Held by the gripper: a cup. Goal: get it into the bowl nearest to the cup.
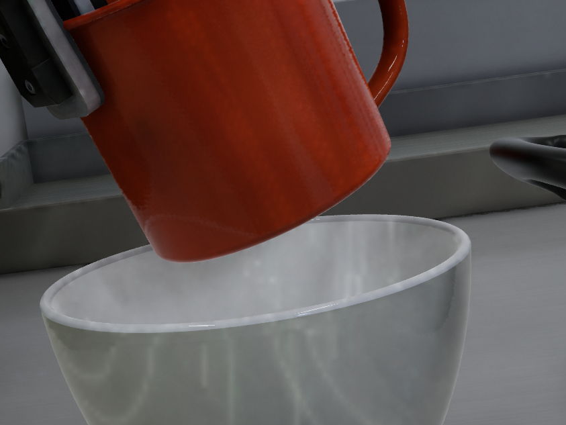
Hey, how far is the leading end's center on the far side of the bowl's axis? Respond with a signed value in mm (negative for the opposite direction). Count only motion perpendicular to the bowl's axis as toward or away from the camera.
1.1
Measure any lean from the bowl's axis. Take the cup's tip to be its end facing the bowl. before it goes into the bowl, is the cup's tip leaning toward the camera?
no
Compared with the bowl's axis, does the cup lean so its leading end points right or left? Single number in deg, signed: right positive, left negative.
17
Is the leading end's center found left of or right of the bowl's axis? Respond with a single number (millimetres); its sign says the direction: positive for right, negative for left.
9.1
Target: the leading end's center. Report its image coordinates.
(275, 200)
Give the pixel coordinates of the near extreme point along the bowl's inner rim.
(260, 314)
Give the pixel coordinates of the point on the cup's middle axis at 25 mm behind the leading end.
(239, 127)
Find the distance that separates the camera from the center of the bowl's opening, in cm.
55.3 cm
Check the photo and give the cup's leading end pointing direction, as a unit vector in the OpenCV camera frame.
[0.42, 0.86, 0.30]
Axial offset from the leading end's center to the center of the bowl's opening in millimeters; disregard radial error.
18.4 mm
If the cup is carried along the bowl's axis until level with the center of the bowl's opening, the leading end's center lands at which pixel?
(284, 259)
